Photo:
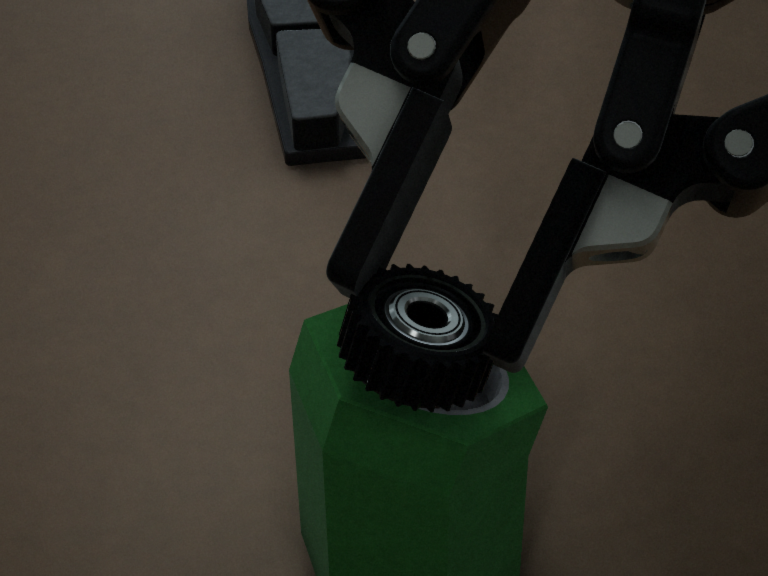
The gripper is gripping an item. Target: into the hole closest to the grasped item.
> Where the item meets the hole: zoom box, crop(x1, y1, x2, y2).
crop(200, 146, 630, 576)
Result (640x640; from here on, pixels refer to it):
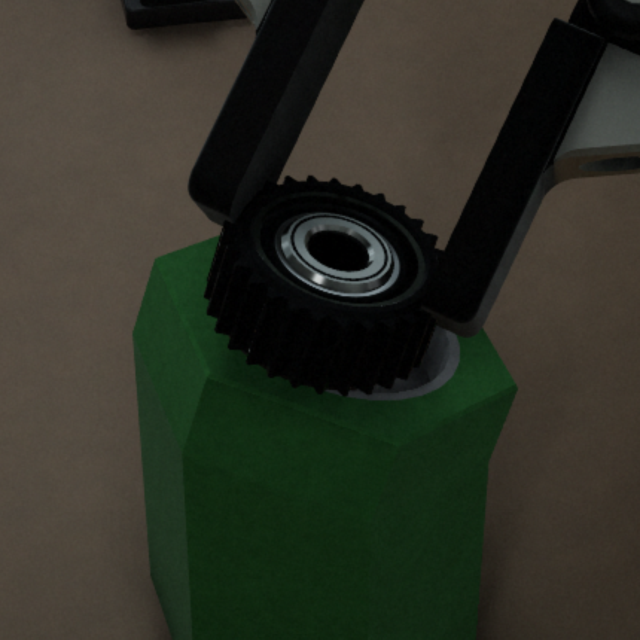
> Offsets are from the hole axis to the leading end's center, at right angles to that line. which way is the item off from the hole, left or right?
left
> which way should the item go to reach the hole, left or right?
right
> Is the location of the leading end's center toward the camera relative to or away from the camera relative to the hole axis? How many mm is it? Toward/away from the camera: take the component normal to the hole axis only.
Toward, 17.5 mm
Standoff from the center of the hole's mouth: 9.7 mm
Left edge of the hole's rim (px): (225,281)
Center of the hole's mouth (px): (337,320)
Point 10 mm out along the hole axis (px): (358,258)
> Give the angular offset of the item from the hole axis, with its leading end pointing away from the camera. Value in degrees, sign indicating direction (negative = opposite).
+7
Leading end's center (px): (314,320)
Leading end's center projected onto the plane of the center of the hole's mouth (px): (293,382)
